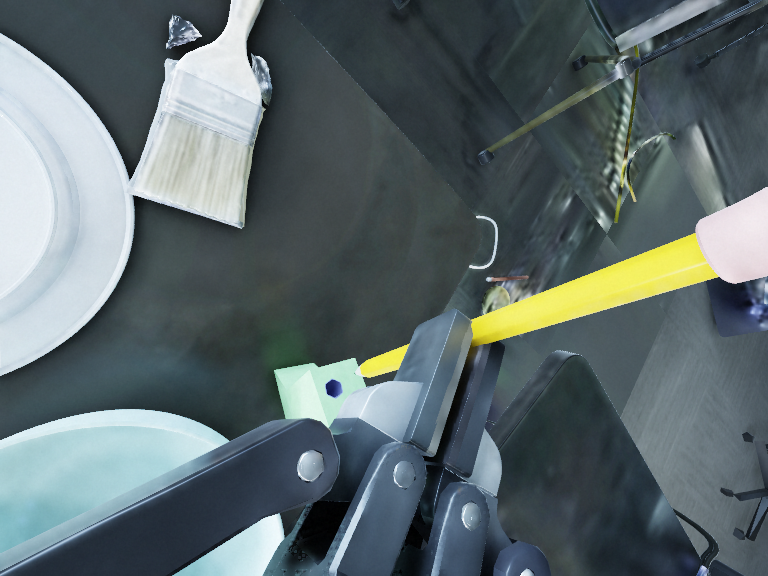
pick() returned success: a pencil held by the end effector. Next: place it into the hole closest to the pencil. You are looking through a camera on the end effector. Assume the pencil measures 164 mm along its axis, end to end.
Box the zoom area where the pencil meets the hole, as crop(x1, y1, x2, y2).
crop(320, 310, 420, 410)
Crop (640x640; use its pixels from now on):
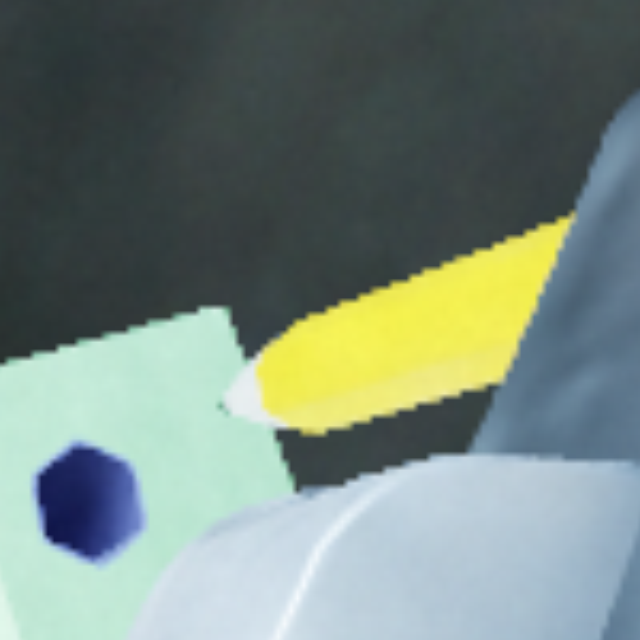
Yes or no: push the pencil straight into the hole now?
No. Swing the pencil's tail end 2.8° right and 12.0° up in the image, pivoting on its leading end. Then guide it straight in.
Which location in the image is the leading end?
(222,406)
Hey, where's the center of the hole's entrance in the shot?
(89,502)
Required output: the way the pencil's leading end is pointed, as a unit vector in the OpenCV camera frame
[-0.46, 0.33, 0.82]
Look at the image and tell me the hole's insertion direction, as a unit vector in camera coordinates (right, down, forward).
[-0.52, 0.50, 0.70]
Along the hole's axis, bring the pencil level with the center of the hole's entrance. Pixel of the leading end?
(89,501)
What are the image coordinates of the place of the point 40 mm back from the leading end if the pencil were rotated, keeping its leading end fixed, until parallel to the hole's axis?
(517,194)
